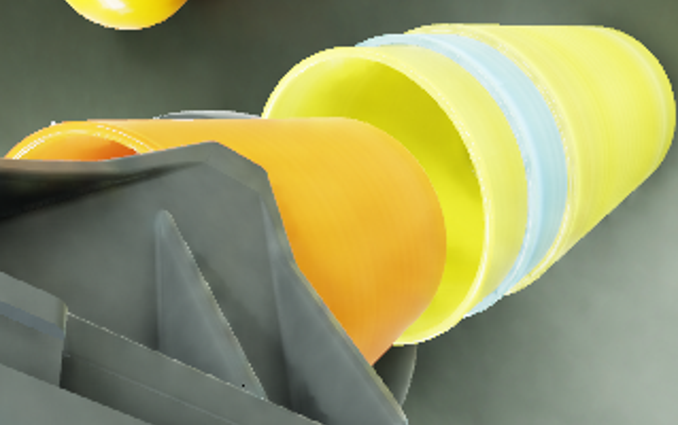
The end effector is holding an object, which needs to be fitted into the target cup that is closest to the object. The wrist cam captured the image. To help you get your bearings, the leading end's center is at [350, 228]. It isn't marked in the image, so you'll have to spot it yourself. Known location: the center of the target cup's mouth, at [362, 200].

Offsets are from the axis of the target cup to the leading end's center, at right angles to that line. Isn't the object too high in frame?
No
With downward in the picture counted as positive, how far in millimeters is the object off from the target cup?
+5.2 mm
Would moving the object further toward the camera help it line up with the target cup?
No
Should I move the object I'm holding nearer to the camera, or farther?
I should move it farther.
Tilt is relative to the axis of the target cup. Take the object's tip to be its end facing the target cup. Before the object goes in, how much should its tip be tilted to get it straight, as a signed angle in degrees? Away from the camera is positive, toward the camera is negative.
-8°
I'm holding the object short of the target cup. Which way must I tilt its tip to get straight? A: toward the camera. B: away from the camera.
A
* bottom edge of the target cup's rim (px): [415, 335]
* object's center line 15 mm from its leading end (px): [314, 242]
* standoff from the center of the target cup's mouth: 12.2 mm
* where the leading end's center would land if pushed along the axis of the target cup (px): [381, 215]
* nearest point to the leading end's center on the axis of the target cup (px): [330, 212]
